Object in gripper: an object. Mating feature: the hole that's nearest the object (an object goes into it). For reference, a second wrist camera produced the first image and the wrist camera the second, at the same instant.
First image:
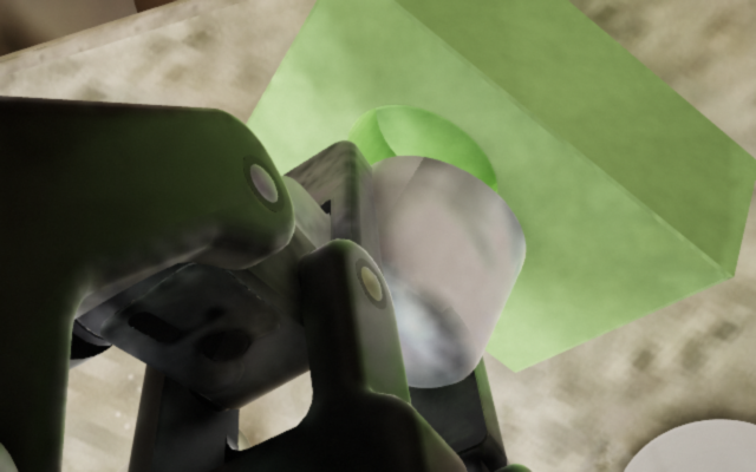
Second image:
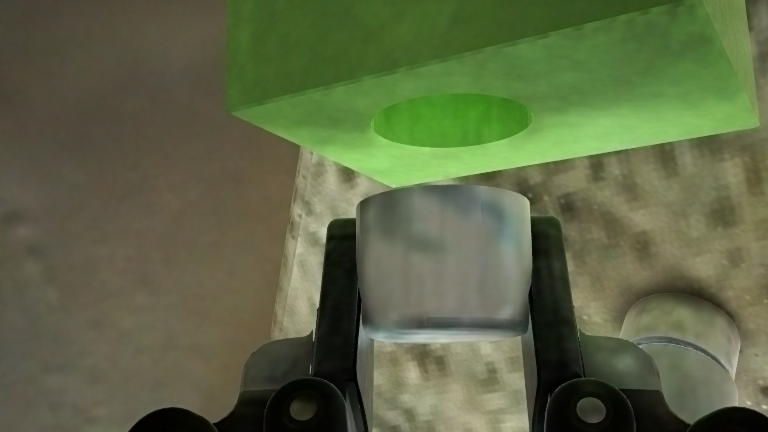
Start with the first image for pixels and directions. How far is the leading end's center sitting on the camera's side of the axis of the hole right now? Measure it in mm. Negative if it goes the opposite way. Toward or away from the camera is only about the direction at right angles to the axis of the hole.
14.7

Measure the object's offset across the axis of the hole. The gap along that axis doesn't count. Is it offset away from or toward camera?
Toward

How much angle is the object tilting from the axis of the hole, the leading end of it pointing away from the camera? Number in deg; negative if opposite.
0.5
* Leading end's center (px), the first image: (436, 227)
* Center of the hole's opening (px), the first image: (419, 172)
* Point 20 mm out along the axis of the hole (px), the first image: (376, 241)
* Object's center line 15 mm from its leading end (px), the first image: (399, 293)
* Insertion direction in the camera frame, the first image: [0.43, -0.69, 0.58]
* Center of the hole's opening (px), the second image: (451, 123)
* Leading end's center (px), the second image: (442, 207)
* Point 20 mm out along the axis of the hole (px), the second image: (455, 219)
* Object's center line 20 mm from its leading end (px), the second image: (445, 320)
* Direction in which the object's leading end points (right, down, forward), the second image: [-0.01, -0.97, 0.24]
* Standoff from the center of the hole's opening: 21.6 mm
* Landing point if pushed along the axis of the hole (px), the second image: (438, 93)
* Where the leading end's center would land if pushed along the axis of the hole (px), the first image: (482, 147)

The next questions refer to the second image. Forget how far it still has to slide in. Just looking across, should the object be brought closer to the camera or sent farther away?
farther away

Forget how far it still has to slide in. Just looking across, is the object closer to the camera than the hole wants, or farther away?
closer
